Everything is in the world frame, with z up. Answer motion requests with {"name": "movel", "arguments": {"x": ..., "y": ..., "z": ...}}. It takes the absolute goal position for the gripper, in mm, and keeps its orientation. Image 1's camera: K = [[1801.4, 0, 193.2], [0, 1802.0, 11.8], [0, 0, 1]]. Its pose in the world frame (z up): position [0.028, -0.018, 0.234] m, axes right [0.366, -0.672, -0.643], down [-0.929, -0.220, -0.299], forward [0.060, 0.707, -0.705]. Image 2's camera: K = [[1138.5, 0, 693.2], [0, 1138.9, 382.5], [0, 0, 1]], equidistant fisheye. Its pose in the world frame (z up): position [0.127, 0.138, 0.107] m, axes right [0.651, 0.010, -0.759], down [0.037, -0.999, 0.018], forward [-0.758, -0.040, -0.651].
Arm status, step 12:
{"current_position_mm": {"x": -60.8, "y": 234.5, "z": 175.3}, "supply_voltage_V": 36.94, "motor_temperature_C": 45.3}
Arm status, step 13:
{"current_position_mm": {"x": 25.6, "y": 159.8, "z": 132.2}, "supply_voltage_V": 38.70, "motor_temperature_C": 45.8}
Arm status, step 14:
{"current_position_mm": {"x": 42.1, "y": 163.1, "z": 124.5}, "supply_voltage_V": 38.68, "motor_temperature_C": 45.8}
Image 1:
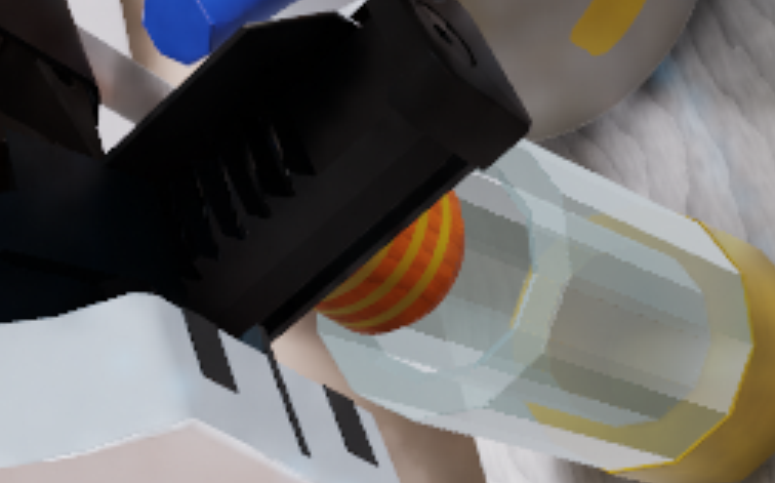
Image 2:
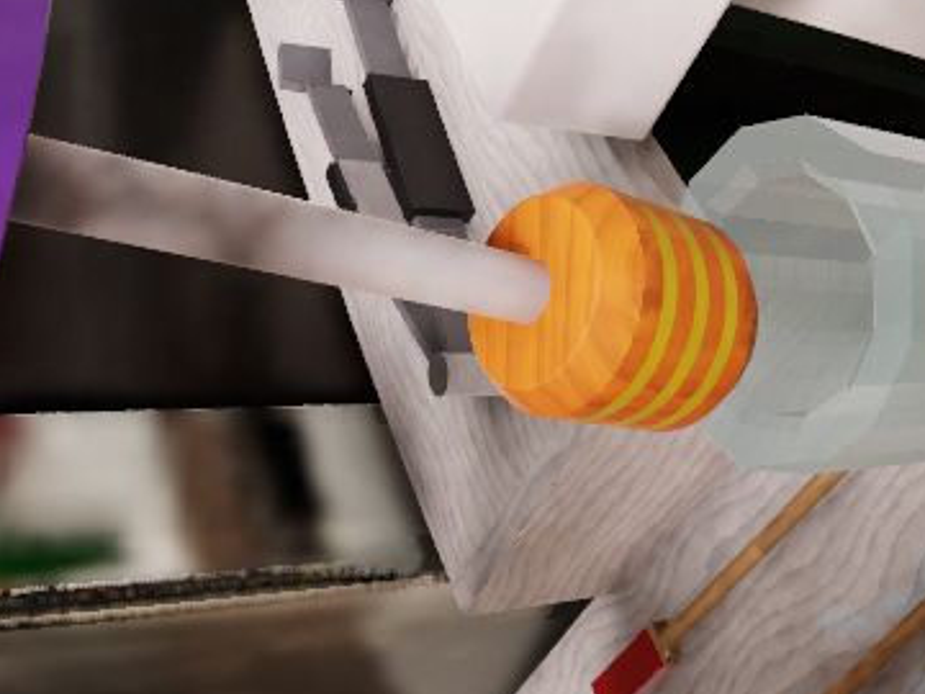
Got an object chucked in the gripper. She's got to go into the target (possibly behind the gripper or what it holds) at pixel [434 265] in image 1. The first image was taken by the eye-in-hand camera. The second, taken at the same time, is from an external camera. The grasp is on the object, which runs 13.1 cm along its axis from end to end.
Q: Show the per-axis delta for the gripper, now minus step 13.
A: {"x": 16.5, "y": 3.3, "z": -7.7}
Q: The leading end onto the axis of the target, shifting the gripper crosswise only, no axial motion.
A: {"name": "movel", "arguments": {"x": 42.6, "y": 167.7, "z": 124.5}}
